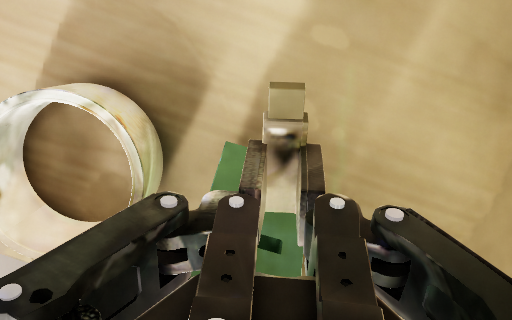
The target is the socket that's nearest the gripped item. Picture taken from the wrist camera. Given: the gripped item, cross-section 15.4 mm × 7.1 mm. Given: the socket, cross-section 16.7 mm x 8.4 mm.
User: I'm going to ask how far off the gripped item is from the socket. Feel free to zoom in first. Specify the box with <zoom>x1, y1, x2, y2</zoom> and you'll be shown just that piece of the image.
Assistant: <zoom>170, 50, 400, 280</zoom>
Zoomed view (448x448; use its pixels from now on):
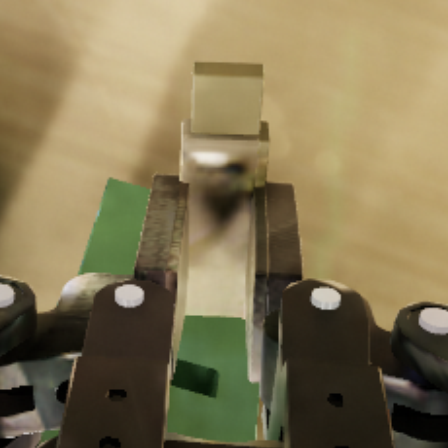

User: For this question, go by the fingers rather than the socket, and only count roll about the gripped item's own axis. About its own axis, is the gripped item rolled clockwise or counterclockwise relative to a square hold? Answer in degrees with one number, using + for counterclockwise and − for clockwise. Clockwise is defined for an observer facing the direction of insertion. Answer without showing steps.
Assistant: 2

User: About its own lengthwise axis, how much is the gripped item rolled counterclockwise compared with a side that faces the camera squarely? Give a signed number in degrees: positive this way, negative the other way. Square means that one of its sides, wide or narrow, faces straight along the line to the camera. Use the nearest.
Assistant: 3

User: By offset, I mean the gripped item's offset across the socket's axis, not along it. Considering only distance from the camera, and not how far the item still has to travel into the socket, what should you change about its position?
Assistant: Move it farther from the camera

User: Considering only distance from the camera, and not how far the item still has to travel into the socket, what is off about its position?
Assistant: It is too close to the camera

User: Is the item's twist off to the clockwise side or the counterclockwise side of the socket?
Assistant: counterclockwise

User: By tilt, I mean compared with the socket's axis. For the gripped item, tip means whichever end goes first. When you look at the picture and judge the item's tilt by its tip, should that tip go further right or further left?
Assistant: The tip should go further left.

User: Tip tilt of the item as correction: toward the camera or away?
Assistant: As correction, the tip should be tilted 4° toward the camera.

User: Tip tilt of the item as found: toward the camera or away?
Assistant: As found, the tip is tilted 4° away from the camera.
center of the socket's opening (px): [181, 374]
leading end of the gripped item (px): [213, 306]
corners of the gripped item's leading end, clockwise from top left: [176, 293], [251, 295], [252, 320], [175, 317]
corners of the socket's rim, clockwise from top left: [147, 350], [219, 370], [216, 398], [141, 377]
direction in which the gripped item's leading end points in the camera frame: [-0.02, 0.77, 0.64]
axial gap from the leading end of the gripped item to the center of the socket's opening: 23.2 mm
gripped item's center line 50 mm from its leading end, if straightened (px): [292, 105]
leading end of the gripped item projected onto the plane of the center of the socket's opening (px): [184, 380]
